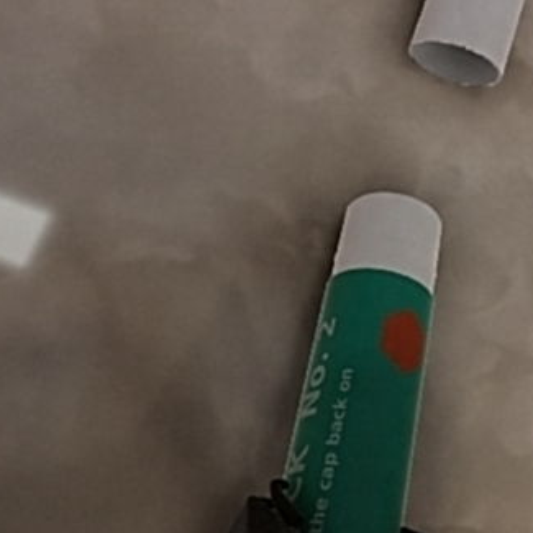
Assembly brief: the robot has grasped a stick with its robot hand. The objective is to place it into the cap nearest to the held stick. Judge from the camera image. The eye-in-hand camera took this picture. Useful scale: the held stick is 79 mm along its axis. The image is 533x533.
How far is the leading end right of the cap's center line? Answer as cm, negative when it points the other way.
-0.2
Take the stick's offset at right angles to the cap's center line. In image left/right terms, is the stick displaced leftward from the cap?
Yes
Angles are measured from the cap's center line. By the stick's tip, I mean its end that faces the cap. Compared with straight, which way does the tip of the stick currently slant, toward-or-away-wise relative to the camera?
Away from the camera
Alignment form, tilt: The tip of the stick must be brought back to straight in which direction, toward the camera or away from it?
The tip must be brought back 20° toward the camera.
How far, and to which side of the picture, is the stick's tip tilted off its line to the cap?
7° to the left
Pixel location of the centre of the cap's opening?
(454, 64)
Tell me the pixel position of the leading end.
(394, 219)
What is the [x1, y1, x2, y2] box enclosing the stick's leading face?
[346, 191, 441, 244]
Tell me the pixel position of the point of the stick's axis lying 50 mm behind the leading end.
(343, 494)
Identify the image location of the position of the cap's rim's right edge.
(498, 78)
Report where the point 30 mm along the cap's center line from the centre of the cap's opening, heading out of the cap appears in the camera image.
(409, 202)
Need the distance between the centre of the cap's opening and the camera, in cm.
18.8 cm
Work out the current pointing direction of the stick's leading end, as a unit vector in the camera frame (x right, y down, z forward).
[0.11, -0.77, 0.63]
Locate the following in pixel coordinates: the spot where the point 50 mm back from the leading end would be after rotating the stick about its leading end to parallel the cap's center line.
(302, 497)
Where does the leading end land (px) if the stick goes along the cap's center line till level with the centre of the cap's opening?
(447, 56)
